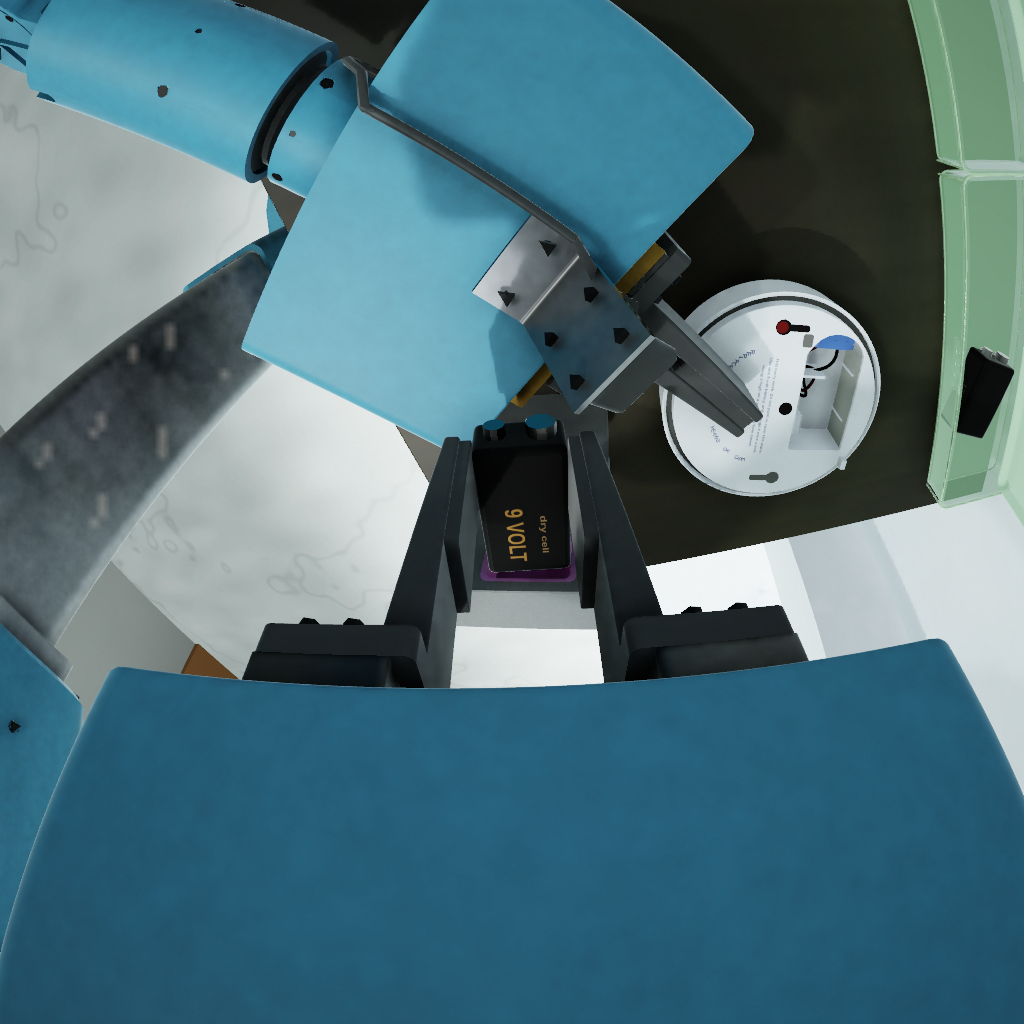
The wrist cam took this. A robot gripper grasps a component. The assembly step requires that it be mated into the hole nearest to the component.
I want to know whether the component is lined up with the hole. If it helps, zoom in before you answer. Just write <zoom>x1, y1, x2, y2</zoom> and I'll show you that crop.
<zoom>420, 410, 630, 620</zoom>
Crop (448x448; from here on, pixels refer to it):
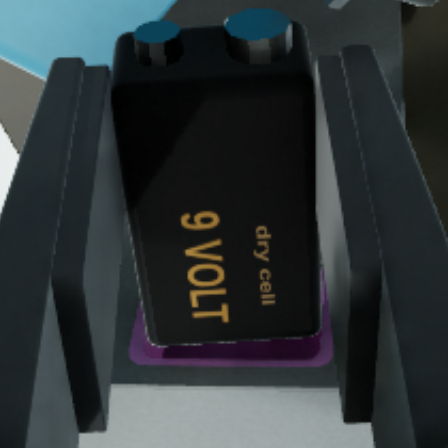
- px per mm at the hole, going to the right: 6.6
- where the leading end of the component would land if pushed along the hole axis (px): (235, 315)
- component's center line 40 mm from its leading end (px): (212, 81)
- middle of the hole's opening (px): (234, 315)
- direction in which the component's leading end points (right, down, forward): [0.09, 0.78, 0.62]
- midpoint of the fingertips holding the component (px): (216, 132)
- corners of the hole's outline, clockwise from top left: (157, 274), (325, 273), (319, 360), (139, 358)
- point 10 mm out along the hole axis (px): (227, 268)

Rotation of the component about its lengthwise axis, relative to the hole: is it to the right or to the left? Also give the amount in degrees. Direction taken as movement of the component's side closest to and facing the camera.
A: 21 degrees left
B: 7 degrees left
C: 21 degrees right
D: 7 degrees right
D

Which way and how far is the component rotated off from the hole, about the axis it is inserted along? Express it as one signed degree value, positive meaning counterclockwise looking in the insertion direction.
+7°
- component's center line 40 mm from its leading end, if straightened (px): (202, 90)
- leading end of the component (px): (234, 308)

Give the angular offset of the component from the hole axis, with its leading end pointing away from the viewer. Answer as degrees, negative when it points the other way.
-3

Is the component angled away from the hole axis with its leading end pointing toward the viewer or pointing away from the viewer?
toward
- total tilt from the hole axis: 3 degrees
